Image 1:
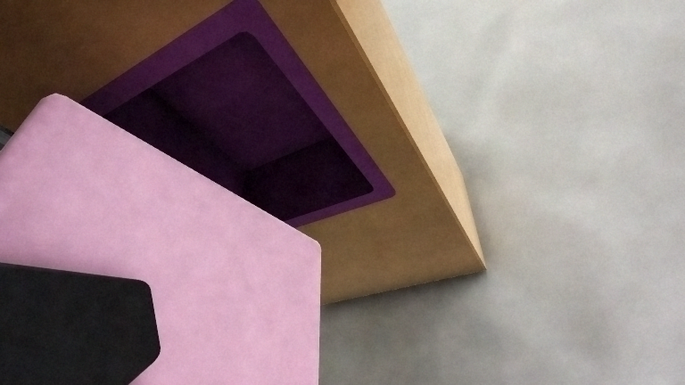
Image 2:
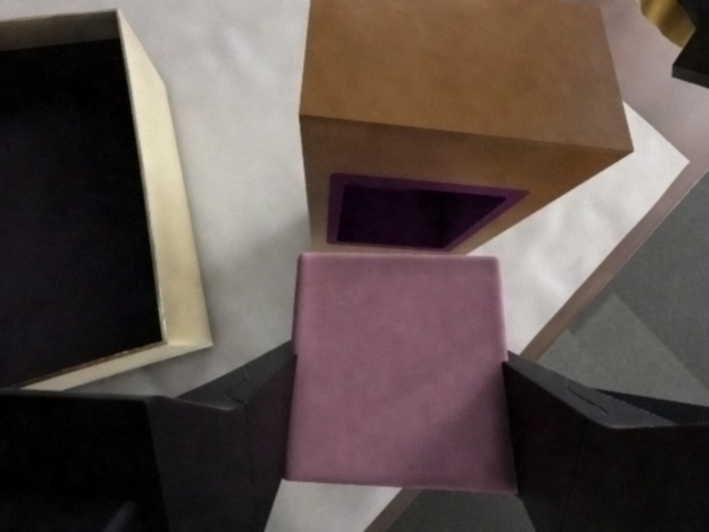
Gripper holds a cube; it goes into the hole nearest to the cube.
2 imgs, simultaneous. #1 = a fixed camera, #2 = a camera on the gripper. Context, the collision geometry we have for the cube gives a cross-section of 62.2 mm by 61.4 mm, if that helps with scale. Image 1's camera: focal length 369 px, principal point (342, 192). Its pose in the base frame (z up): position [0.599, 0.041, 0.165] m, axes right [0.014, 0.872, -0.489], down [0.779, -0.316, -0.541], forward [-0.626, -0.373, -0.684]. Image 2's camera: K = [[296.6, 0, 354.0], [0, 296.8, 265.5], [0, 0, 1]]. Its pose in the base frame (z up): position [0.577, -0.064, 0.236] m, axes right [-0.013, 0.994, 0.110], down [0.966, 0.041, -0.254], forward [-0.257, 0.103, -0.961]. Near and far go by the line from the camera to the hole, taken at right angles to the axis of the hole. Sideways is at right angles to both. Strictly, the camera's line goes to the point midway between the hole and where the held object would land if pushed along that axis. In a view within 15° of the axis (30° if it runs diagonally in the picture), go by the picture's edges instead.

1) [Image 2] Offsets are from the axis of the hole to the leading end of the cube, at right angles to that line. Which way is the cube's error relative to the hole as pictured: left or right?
Left
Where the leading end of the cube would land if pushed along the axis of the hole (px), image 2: (390, 209)
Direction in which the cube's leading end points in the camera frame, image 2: [0.03, -0.97, 0.23]
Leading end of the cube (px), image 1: (144, 232)
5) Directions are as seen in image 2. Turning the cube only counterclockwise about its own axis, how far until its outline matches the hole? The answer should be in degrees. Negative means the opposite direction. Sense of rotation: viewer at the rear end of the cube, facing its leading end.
-9
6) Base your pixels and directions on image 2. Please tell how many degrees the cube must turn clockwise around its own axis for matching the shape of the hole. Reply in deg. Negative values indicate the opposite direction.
9
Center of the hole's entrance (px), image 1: (237, 165)
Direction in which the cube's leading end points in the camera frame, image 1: [-0.02, -0.80, 0.60]
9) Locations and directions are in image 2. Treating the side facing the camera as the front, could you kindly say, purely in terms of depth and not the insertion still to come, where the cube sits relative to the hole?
In front of it
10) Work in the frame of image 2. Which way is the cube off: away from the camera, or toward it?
toward
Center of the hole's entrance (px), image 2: (406, 223)
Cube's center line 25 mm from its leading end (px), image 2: (389, 337)
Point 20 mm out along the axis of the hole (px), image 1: (223, 219)
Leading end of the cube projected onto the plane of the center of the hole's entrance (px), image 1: (177, 149)
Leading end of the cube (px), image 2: (390, 273)
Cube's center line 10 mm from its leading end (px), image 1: (131, 271)
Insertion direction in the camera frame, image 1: [0.01, -0.79, 0.62]
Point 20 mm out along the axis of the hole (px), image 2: (406, 264)
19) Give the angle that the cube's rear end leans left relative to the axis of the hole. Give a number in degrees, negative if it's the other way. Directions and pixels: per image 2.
0
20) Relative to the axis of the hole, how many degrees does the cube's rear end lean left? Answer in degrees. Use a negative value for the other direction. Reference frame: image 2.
0
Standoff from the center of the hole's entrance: 28.2 mm
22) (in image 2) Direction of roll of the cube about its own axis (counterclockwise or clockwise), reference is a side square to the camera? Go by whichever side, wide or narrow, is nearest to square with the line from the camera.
Clockwise
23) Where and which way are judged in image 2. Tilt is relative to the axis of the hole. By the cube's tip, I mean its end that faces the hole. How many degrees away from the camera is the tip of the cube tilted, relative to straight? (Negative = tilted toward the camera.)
-2°
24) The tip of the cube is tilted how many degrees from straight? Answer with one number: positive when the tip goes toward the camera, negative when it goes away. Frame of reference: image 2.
+2°
